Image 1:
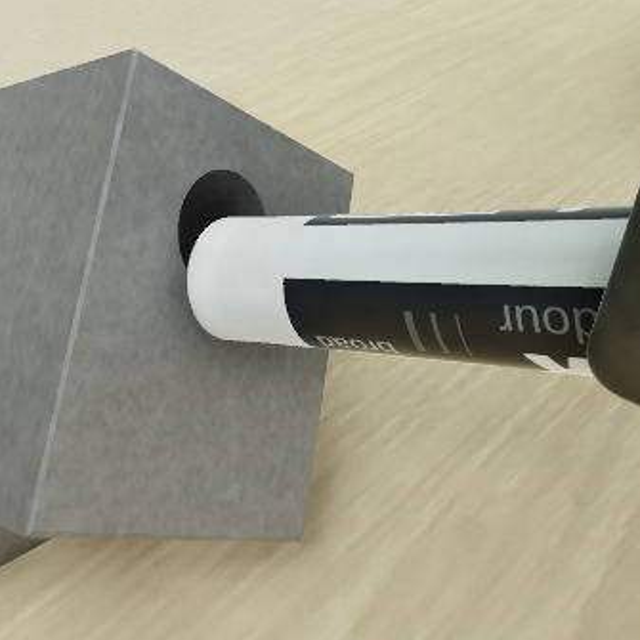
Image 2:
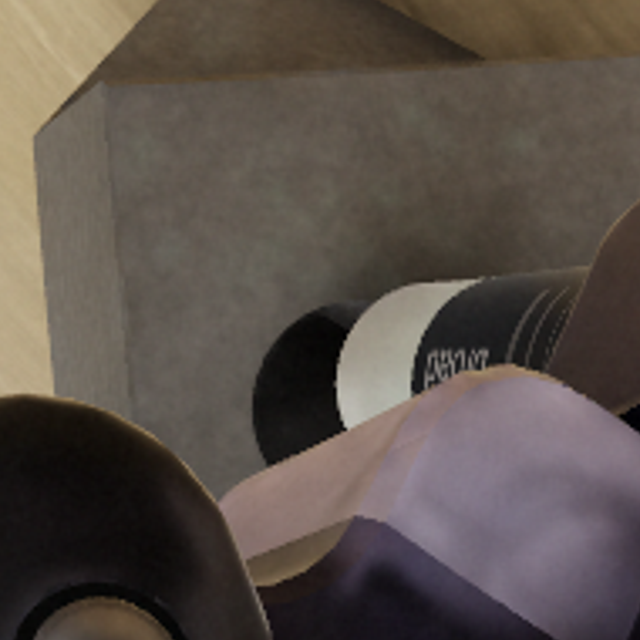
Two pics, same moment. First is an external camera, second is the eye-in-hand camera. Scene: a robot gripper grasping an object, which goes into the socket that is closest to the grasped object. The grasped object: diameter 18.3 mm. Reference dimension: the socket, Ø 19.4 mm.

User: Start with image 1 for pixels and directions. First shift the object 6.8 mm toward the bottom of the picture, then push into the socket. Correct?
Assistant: Not yet. That move goes the wrong way. Shift the object 6.8 mm toward the top of the picture. Then slide it straight in.
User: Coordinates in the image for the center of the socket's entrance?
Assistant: (225, 233)
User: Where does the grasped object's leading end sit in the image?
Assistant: (229, 278)
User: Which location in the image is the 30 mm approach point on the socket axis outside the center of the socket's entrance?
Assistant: (398, 227)
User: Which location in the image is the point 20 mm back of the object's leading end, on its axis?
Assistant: (339, 281)
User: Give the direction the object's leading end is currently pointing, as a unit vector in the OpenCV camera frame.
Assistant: [-0.70, 0.04, 0.71]
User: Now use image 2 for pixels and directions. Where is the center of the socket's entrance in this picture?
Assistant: (359, 408)
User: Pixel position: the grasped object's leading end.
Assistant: (432, 384)
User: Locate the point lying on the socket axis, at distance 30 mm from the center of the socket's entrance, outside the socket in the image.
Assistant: (495, 418)
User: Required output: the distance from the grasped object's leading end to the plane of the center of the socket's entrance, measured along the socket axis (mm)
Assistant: 1.1 mm
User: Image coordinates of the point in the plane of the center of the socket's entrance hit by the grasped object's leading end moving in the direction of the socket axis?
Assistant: (428, 384)
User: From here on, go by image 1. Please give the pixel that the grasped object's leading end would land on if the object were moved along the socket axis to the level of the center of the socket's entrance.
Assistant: (224, 278)
